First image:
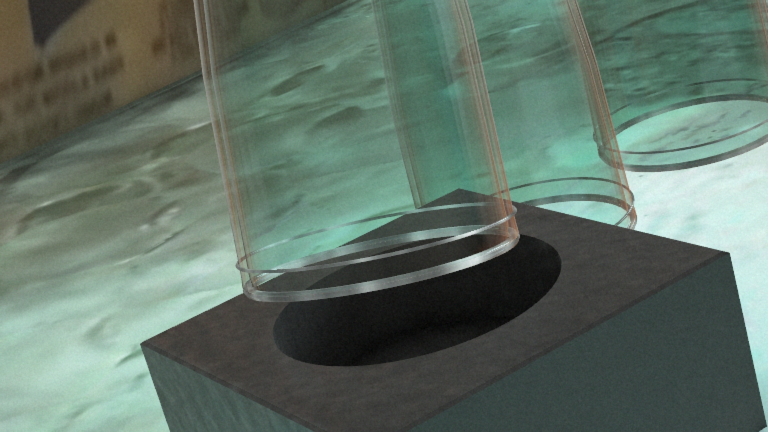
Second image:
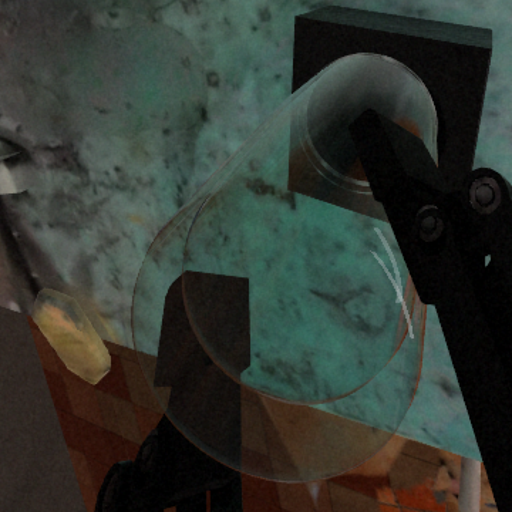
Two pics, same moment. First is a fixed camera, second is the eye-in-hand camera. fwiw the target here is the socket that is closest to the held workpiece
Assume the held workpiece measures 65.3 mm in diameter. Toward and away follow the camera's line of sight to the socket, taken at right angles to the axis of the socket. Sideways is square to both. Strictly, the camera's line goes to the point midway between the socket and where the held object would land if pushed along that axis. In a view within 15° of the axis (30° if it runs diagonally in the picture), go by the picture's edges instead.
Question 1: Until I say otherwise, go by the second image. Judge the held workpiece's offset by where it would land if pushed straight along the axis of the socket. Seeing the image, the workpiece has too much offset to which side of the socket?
The left
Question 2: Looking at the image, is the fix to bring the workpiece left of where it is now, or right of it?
The fix is to bring it right.
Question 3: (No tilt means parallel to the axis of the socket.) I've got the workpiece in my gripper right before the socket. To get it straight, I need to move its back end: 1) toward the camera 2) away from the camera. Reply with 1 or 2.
2
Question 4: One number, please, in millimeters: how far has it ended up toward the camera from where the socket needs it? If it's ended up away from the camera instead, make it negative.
+4.3 mm
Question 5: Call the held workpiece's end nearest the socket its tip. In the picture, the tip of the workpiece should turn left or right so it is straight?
right
